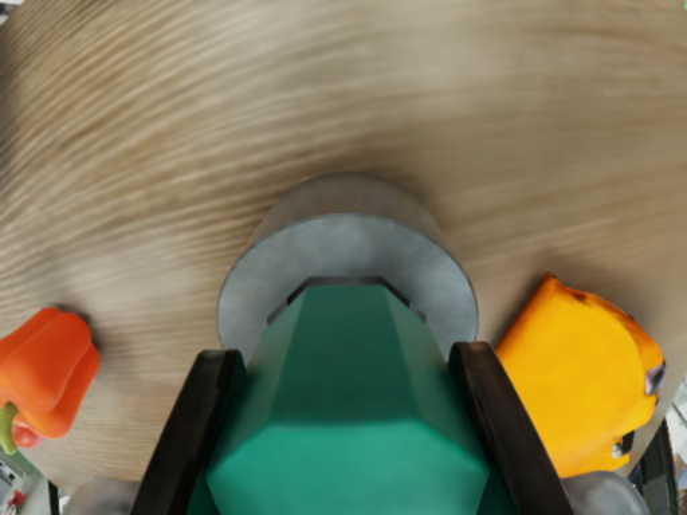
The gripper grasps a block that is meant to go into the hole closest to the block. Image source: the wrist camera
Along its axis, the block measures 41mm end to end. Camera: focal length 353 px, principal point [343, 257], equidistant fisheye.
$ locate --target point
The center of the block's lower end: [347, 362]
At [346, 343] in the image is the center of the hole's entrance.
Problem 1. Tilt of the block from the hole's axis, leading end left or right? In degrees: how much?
Left, 1 degree

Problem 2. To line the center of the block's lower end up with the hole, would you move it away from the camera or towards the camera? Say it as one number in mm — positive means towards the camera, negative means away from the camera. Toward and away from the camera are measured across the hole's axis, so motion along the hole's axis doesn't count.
-1.6

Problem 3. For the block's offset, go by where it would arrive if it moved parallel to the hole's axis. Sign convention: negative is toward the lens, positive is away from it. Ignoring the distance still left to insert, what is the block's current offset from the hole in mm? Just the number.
-1.6

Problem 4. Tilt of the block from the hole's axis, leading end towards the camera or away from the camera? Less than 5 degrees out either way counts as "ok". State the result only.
Away

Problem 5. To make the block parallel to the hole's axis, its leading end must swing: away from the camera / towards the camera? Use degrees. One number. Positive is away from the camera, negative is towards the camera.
-10

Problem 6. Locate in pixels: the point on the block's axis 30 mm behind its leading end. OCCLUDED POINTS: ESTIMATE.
[347, 465]

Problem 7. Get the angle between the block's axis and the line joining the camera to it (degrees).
33 degrees

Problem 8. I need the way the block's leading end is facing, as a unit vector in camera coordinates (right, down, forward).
[0.01, -0.27, 0.96]

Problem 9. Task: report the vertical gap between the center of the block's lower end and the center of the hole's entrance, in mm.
8.4 mm

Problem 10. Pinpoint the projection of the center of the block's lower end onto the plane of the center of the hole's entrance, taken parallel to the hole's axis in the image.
[347, 338]

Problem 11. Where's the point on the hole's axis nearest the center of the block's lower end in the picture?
[346, 367]
